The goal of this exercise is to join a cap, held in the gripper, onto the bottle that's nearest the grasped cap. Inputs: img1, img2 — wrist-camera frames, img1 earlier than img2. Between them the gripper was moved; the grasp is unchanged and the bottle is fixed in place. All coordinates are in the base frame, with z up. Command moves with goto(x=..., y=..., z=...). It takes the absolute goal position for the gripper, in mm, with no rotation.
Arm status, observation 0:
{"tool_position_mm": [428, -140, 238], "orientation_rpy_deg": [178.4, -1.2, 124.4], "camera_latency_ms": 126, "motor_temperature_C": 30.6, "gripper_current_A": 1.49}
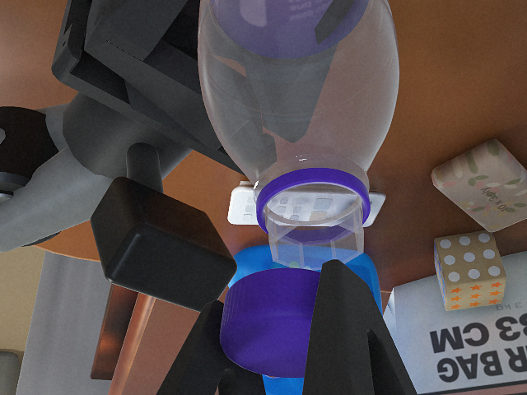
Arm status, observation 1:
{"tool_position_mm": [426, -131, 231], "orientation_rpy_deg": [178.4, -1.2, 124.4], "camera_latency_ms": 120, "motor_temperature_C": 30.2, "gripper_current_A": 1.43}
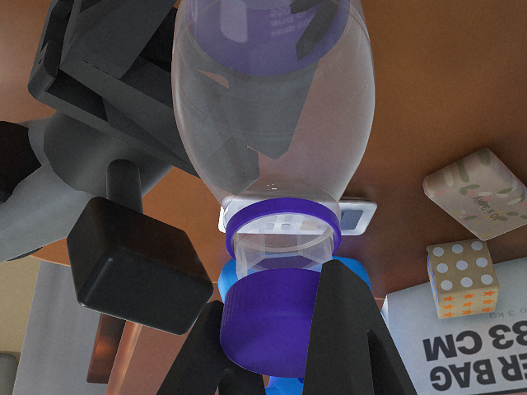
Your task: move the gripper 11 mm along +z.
goto(x=426, y=-131, z=242)
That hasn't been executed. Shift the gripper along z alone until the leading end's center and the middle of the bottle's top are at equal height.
goto(x=426, y=-131, z=222)
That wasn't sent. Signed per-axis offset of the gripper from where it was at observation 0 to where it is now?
[-2, 9, -7]
